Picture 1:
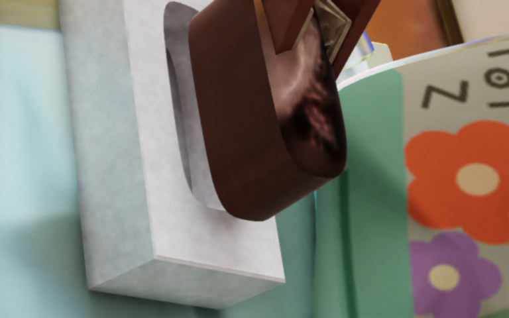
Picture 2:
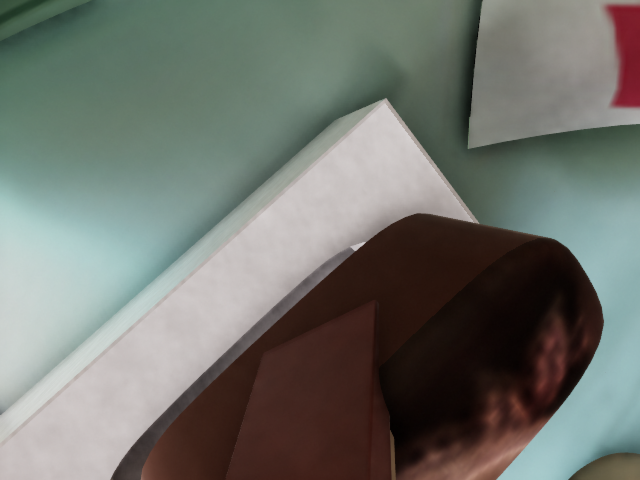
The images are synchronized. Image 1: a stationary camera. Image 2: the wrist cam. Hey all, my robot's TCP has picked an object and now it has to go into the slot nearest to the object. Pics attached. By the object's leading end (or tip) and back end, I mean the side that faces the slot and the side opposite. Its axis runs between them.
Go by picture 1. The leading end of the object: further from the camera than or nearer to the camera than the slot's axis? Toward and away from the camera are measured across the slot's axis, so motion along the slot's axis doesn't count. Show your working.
Picture 1: leading end at (230, 115), slot at (200, 103)
Picture 2: leading end at (318, 369), slot at (275, 393)
Let g be the gap along the axis, d the offset away from picture 1's camera, and s the offset downward in picture 1
s ≈ 8.7 mm
In picture 1 it looks 7.0 mm out along the axis: 0.8 g + 0.6 d - 0.01 s = 7.0
In picture 2 it looks 3.0 mm out along the axis: 0.37 g - 0.81 d - 0.45 s = 3.0
Solving: g = 11.4 mm, d = -3.3 mm
Answer: nearer
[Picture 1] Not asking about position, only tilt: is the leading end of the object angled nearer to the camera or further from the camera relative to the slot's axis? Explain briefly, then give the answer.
Leading end at (230, 115)
30 mm back along its center line: (285, 75)
If it were straight, that would be at (294, 81)
The difference has a component of 4.4 px nearer to the camera
At about 1.62 px/mm, that's 4.4 / 1.62 = 2.7 mm
Its back end leans asin(2.7 / 30) = 5° that way, so its leading end points further from the camera
Answer: further
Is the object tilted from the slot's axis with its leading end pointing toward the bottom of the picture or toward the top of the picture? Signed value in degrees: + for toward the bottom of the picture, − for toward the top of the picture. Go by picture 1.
6
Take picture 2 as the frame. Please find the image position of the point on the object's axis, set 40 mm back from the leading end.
(423, 463)
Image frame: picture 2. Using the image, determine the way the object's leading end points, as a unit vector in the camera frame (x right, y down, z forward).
[-0.38, -0.15, 0.91]
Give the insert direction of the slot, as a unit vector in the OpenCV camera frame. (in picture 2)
[-0.33, -0.03, 0.94]
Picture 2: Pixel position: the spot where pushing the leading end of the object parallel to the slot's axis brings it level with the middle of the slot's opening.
(301, 357)
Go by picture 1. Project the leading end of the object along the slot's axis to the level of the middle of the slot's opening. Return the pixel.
(207, 127)
